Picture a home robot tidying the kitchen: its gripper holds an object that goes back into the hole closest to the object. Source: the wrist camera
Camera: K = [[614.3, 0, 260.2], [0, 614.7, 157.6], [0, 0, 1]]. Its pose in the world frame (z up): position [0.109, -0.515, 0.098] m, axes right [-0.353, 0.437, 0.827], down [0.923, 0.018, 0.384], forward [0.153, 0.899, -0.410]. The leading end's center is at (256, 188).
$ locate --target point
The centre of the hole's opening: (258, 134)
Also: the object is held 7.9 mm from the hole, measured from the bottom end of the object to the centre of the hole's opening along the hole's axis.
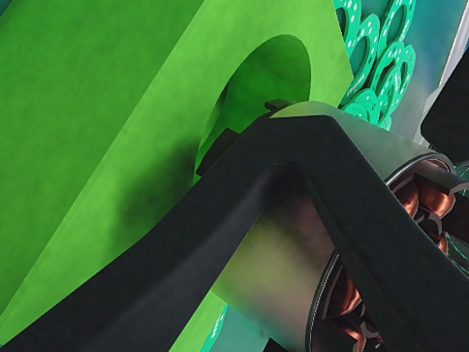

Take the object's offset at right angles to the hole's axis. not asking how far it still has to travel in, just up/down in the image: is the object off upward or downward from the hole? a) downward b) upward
a
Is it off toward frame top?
No
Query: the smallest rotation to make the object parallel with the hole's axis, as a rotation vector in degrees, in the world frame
[-12, -1, 0]
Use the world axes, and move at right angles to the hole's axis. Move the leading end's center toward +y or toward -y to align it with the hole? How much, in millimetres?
8.0 mm +y
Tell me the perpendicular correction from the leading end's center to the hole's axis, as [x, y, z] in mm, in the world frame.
[-9.8, 8.0, 0.0]
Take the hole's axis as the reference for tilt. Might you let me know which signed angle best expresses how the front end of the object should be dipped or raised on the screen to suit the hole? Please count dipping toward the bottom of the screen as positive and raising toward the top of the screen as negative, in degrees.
+3°
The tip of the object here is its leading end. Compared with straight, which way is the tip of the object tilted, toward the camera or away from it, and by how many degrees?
Away from the camera, 11°
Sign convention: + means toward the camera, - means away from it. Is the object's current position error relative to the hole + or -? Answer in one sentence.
The error is +.
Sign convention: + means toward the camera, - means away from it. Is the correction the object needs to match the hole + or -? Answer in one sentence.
The correction is -.
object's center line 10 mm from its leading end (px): (290, 209)
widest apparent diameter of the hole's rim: 208 px
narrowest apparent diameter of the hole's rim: 90 px
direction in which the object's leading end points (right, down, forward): [-0.71, -0.39, 0.58]
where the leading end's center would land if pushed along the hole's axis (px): (226, 174)
